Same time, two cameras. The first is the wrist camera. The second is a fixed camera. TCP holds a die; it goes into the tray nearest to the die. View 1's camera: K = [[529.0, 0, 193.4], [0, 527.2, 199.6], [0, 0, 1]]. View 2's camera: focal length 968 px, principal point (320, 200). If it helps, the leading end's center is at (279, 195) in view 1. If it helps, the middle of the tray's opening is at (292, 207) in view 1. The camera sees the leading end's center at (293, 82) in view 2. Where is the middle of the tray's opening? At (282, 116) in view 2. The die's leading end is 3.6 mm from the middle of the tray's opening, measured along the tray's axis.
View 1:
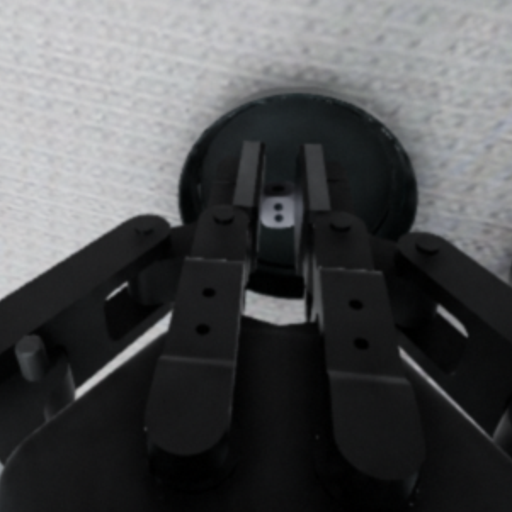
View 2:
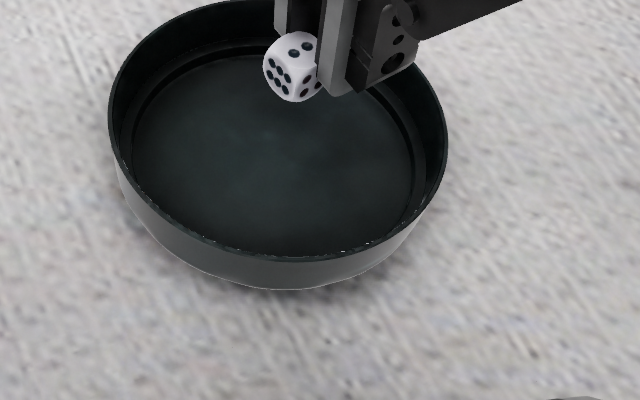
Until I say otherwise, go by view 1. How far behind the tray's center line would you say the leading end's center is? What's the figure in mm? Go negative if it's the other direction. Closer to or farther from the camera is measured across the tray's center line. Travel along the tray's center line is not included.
-6.4
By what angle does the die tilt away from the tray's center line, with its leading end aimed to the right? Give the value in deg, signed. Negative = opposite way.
-1
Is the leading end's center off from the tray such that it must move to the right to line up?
yes
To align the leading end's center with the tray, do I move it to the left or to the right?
right
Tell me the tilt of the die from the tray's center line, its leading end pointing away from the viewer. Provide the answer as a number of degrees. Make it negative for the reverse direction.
0
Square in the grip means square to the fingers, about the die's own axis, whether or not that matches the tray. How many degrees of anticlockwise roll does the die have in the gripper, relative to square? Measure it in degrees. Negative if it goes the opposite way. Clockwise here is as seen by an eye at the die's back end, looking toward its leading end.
6
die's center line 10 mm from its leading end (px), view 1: (278, 210)
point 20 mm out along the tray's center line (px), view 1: (292, 238)
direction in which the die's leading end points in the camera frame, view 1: [0.15, -0.48, 0.86]
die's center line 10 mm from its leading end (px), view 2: (299, 54)
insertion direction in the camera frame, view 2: [-0.15, 0.58, 0.80]
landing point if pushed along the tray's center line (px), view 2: (291, 93)
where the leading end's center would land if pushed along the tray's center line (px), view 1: (279, 190)
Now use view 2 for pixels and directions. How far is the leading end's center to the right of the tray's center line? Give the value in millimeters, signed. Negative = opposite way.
1.2
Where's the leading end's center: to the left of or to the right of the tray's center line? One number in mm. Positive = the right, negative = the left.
1.2
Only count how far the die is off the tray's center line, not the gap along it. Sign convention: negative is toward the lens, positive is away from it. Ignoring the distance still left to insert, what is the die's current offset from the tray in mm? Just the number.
7.9
